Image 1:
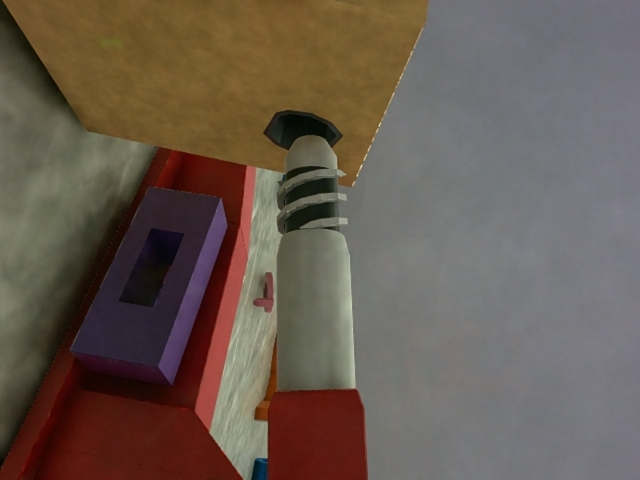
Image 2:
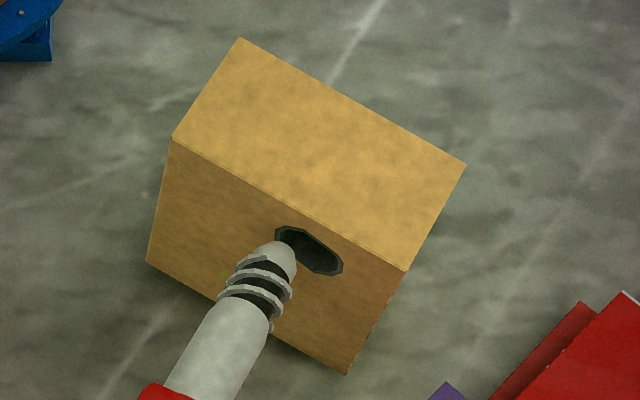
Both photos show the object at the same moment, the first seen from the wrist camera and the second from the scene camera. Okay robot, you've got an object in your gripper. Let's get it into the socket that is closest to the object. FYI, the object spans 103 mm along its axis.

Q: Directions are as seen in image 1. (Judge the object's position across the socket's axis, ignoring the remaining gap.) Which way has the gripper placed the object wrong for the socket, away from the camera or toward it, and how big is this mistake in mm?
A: Toward the camera, 5.2 mm.
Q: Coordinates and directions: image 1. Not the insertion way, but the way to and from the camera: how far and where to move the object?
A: 5.2 mm farther from the camera
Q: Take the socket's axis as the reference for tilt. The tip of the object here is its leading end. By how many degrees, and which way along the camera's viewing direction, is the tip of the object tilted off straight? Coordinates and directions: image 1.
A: 2° toward the camera
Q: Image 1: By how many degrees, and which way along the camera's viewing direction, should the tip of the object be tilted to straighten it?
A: 2° away from the camera
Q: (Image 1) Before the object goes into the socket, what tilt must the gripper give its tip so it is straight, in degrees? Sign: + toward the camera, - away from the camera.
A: -2°
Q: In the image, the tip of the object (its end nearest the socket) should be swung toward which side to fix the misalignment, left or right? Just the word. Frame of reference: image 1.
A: right
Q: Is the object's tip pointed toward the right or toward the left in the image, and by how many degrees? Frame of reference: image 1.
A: Toward the left, 12°
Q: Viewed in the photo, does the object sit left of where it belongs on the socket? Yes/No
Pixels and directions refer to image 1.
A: No
